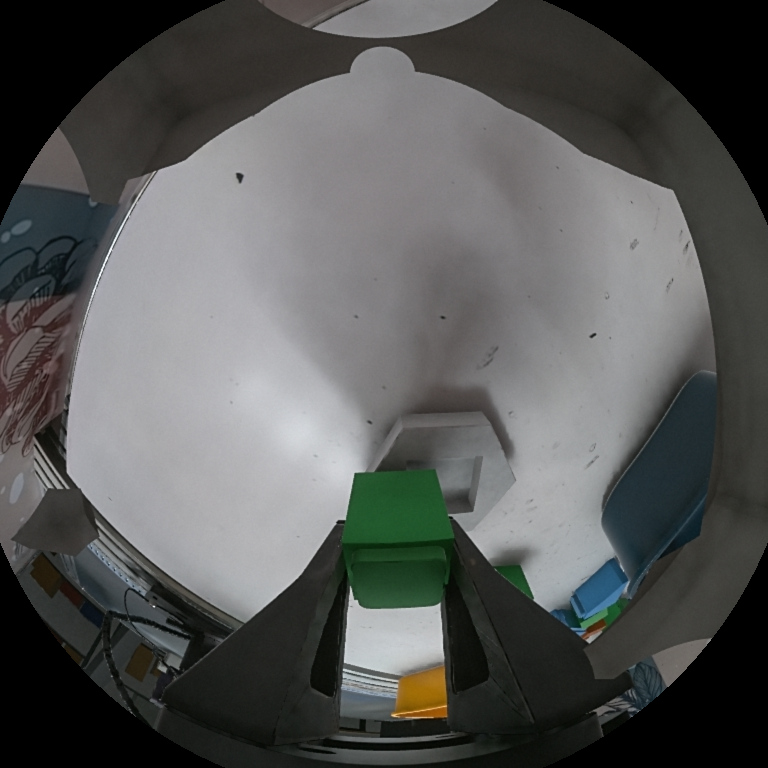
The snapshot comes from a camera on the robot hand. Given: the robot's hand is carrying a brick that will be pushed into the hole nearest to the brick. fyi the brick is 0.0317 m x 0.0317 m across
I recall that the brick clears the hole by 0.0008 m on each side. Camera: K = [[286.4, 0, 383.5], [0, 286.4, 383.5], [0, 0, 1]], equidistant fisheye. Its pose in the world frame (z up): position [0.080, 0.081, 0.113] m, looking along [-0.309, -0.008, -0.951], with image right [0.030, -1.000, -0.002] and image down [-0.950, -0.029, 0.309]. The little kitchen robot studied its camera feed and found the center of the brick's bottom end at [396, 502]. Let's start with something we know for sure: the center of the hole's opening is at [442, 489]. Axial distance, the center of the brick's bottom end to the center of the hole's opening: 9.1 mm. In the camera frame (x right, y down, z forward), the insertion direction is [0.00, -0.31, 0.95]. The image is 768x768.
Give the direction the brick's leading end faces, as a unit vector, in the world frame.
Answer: [-0.05, -0.01, -1.00]

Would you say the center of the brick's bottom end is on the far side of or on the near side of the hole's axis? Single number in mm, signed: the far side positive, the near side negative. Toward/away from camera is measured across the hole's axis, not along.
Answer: -5

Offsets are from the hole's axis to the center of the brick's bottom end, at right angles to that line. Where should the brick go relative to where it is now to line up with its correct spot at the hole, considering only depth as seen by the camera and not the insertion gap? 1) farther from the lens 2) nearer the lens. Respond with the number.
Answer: 1

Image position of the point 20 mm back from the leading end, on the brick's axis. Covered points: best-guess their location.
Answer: [397, 536]

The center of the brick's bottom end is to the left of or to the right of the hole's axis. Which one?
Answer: Left

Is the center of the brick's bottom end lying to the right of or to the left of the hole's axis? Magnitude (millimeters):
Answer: 21 mm left

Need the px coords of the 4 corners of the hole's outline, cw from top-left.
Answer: [406, 460], [483, 455], [473, 512], [405, 517]

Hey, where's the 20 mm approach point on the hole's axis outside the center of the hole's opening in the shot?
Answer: [451, 519]

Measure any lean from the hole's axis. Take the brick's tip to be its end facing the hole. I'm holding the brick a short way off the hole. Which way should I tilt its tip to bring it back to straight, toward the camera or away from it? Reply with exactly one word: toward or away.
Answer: toward

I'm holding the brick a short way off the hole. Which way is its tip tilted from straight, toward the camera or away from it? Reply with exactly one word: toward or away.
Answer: away

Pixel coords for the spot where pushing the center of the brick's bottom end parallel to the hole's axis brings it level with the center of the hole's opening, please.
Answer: [395, 489]

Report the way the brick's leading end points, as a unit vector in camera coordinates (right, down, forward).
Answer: [0.01, -0.26, 0.97]

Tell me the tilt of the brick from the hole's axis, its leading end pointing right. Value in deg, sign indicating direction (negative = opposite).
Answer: 0.0

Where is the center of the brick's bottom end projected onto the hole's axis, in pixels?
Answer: [446, 502]

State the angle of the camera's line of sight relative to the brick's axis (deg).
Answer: 38.7
